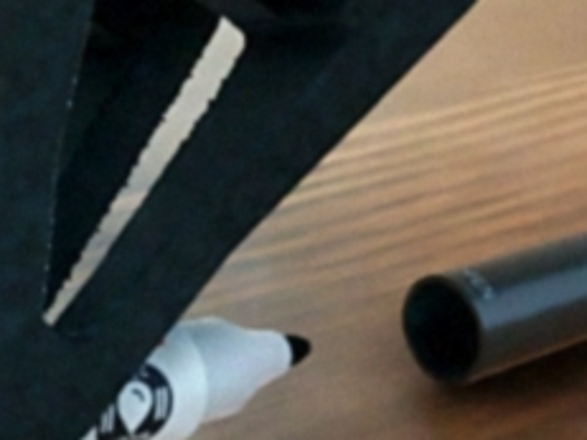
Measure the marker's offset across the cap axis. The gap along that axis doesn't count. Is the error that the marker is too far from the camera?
Yes
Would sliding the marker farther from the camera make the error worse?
Yes
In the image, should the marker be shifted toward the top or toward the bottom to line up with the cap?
Toward the bottom
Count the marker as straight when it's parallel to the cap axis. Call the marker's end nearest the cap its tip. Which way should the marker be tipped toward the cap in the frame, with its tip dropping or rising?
rising
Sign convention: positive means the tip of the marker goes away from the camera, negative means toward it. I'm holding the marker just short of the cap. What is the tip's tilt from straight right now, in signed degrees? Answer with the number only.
10
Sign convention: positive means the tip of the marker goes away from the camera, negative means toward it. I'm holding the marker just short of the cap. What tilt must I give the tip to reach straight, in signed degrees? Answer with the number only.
-10
